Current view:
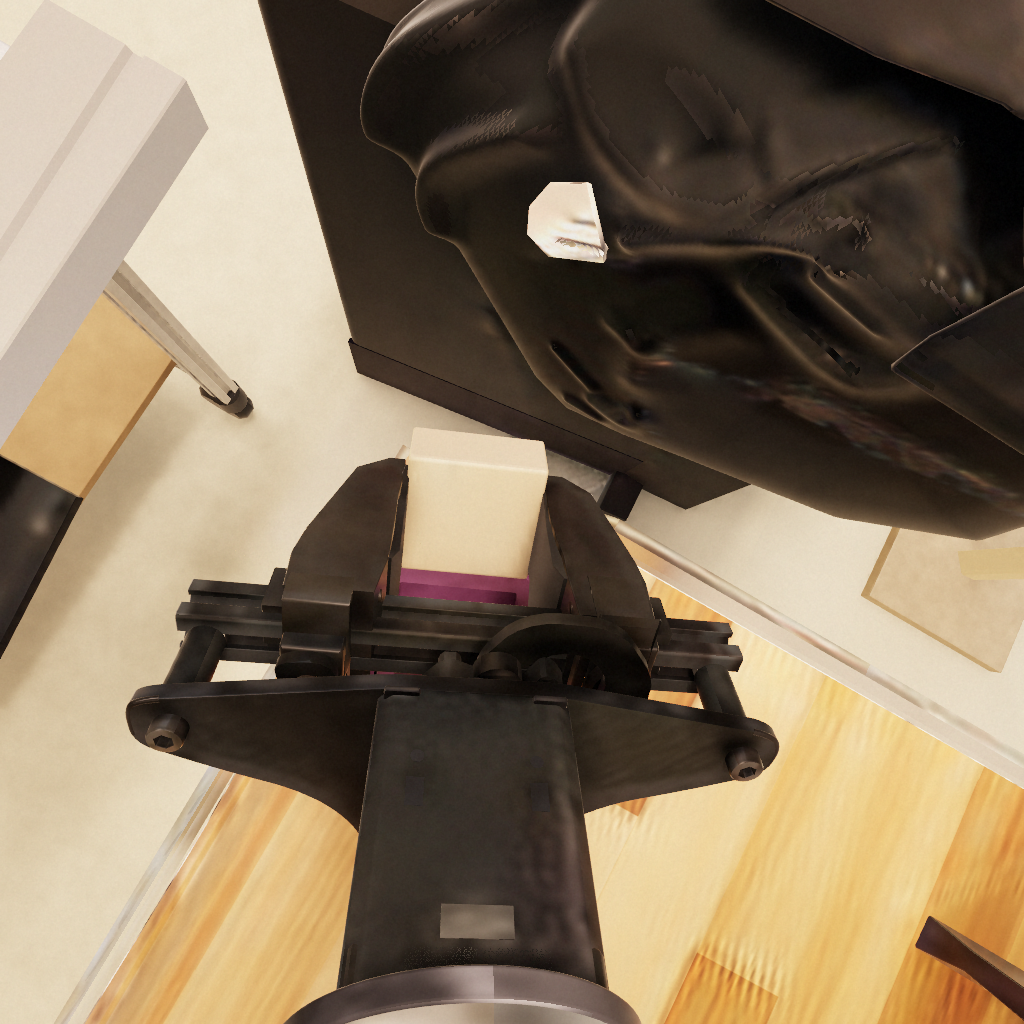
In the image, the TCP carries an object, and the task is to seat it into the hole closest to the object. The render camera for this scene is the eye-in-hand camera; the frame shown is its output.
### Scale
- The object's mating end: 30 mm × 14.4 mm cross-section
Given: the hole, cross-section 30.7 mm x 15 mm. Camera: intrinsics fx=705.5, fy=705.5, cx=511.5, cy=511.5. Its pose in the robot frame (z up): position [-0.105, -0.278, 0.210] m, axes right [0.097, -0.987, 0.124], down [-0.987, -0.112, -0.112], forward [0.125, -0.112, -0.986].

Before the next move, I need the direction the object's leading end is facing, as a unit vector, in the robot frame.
[-0.75, -0.01, -0.66]

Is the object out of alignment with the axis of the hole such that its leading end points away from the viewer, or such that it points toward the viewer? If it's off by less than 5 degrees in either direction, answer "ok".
Away

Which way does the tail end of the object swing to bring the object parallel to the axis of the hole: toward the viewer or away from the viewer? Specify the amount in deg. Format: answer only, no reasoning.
Away, 6.1 degrees

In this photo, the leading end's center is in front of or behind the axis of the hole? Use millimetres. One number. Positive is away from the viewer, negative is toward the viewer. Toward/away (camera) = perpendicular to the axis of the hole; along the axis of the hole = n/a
0.3

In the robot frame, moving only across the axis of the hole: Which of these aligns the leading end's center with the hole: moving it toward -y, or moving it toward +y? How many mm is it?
-y, 0.1 mm

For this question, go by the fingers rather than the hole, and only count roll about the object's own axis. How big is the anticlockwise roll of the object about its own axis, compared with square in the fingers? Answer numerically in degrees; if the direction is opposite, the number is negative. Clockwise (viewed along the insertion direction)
-0.3

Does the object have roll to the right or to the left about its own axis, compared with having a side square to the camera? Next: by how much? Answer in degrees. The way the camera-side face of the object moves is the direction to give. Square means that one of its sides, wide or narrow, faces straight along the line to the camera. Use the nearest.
Right, 4.0 degrees

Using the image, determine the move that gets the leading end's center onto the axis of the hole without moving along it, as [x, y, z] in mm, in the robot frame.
[-0.2, -0.1, 0.3]

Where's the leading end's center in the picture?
(464, 557)

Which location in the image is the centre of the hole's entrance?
(458, 604)

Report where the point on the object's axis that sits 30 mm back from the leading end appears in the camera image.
(479, 450)

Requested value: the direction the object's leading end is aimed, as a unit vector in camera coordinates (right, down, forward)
[-0.15, 0.82, 0.55]

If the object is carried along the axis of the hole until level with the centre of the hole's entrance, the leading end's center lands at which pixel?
(458, 603)

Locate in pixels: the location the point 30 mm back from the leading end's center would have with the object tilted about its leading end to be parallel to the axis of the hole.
(480, 443)
